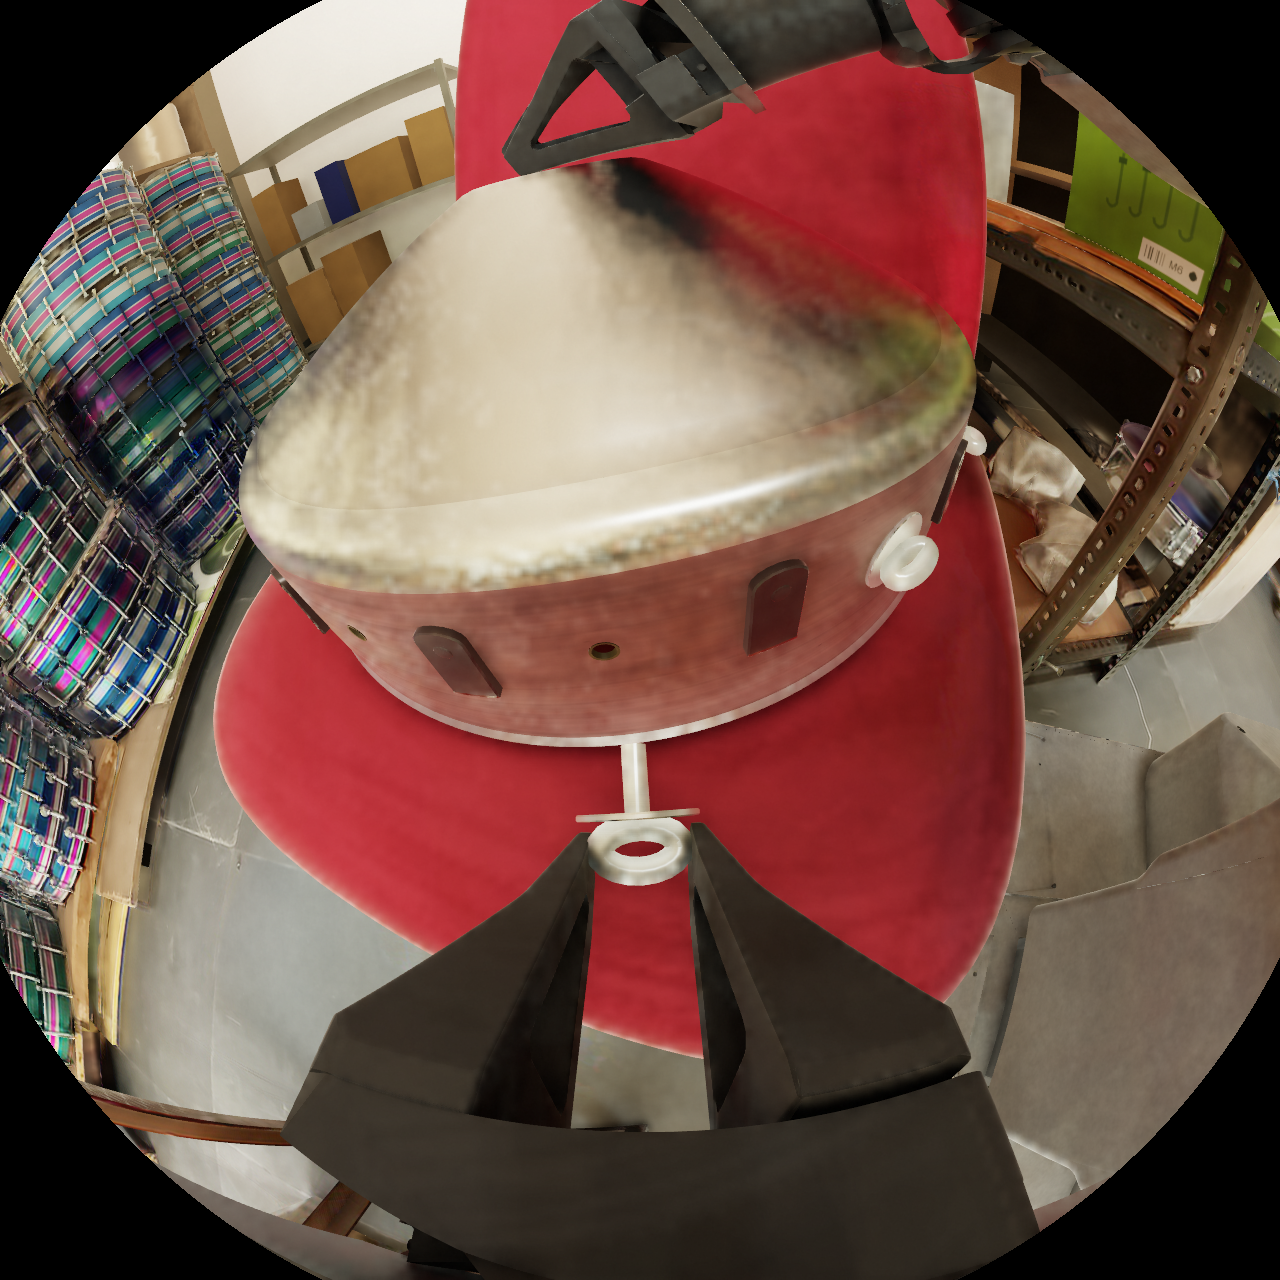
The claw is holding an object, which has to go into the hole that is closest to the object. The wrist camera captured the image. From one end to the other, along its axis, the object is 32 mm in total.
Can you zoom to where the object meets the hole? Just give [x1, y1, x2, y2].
[370, 610, 740, 980]
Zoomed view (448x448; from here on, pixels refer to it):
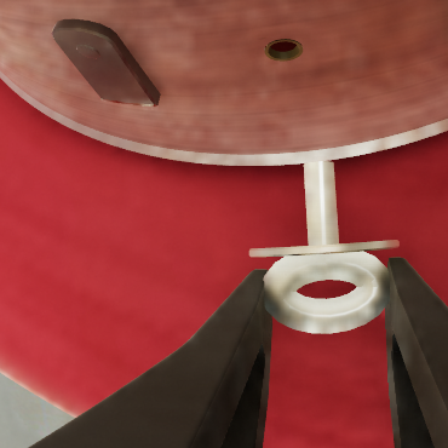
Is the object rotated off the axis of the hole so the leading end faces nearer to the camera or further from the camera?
nearer
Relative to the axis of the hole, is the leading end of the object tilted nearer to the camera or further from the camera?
nearer
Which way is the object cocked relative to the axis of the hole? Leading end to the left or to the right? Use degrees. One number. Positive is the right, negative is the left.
1
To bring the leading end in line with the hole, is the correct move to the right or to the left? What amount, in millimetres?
5.1 mm left
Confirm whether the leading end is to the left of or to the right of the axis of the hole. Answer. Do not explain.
right
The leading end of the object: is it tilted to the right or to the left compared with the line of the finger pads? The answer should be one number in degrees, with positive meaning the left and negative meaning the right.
4
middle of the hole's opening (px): (283, 51)
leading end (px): (318, 163)
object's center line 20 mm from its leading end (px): (325, 271)
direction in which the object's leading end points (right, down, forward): [-0.06, -0.94, 0.34]
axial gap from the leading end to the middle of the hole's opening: 25.0 mm
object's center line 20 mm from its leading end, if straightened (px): (328, 268)
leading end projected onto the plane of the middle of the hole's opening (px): (308, 50)
